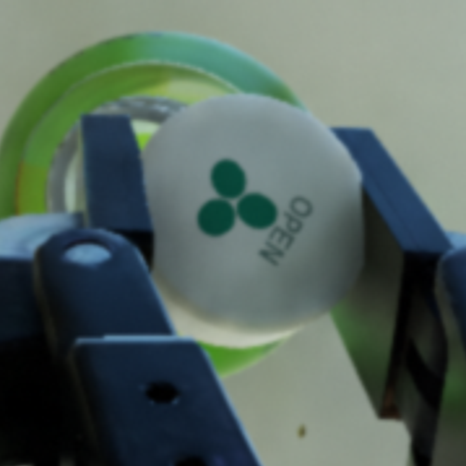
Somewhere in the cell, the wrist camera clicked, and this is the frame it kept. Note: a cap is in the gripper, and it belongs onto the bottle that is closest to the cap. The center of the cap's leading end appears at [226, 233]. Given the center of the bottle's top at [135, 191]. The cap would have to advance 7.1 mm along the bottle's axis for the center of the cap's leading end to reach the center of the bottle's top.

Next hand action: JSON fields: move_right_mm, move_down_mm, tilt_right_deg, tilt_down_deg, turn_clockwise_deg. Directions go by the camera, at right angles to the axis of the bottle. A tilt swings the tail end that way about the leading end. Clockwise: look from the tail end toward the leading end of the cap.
{"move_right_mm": -12.7, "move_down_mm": -6.0, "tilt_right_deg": -10, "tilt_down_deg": 10, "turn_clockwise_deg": 0}
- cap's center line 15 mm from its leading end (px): [247, 211]
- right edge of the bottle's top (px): [224, 191]
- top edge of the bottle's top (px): [133, 104]
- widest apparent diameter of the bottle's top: 176 px
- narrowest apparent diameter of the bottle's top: 171 px
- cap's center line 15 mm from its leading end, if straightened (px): [225, 232]
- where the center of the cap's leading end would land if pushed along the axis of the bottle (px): [226, 233]
